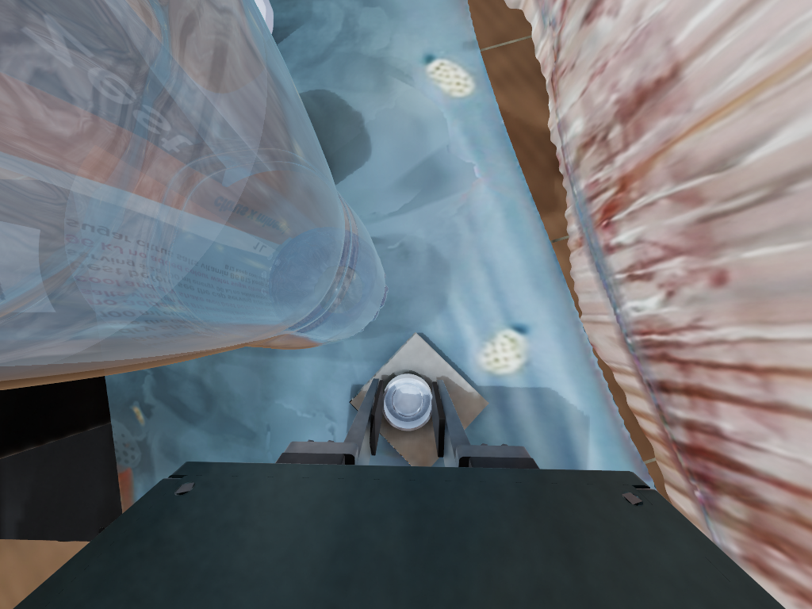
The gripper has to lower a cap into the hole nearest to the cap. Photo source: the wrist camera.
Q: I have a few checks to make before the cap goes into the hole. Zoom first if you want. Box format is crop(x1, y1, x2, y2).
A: crop(340, 340, 450, 450)
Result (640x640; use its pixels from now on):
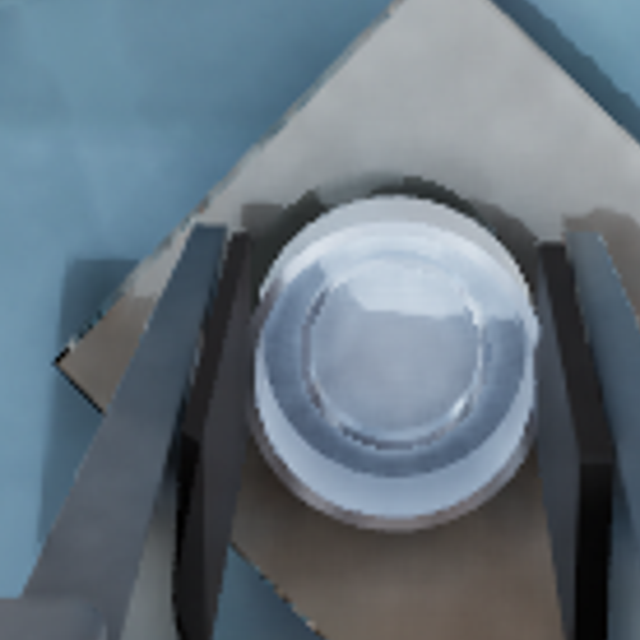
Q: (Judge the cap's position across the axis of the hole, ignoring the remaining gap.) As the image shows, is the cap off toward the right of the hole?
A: Yes
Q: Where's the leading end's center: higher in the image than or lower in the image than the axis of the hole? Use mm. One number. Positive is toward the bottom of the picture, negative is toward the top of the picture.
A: 0.7
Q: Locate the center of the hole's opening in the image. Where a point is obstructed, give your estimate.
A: (380, 319)
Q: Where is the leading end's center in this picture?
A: (394, 338)
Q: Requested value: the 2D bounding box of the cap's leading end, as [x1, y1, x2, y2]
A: [252, 194, 537, 482]
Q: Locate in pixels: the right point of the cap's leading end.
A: (537, 339)
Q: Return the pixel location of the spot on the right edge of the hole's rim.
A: (526, 320)
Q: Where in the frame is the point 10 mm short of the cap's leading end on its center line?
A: (394, 368)
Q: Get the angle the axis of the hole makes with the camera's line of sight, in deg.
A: 14
